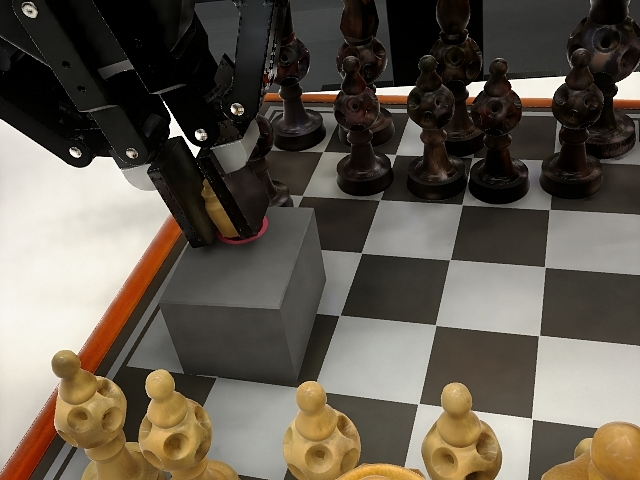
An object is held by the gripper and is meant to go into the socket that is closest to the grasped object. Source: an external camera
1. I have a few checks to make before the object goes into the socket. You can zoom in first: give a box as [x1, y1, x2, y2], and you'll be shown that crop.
[190, 180, 290, 280]
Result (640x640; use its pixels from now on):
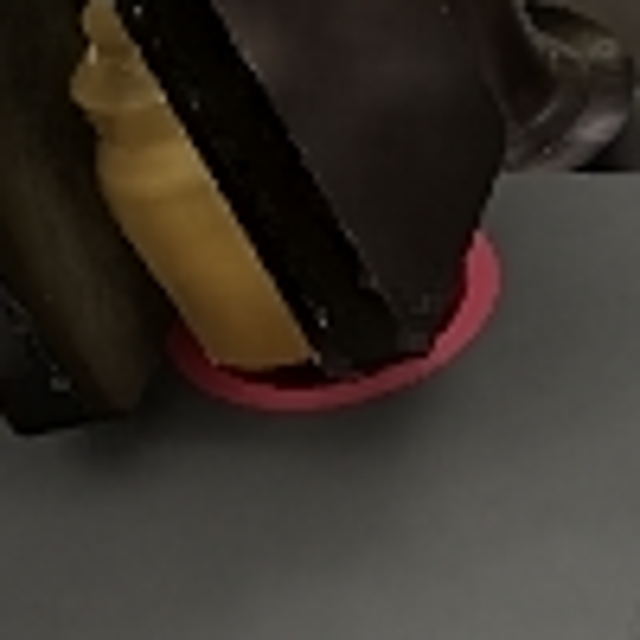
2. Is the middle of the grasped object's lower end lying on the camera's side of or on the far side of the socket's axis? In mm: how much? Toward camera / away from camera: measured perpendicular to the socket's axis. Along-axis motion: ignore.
Camera's side, 2.0 mm
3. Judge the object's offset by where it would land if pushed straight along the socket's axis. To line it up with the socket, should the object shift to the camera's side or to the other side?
the other side
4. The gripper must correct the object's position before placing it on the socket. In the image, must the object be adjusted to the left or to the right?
To the right
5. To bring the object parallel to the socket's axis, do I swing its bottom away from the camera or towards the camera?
Away
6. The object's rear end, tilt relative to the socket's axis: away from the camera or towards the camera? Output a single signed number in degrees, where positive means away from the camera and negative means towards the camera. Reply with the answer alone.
6
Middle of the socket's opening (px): (330, 299)
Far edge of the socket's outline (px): (310, 220)
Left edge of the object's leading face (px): (204, 347)
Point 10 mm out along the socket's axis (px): (298, 169)
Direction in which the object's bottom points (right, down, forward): [0.37, 0.74, 0.55]
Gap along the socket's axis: 2.0 mm
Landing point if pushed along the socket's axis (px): (318, 322)
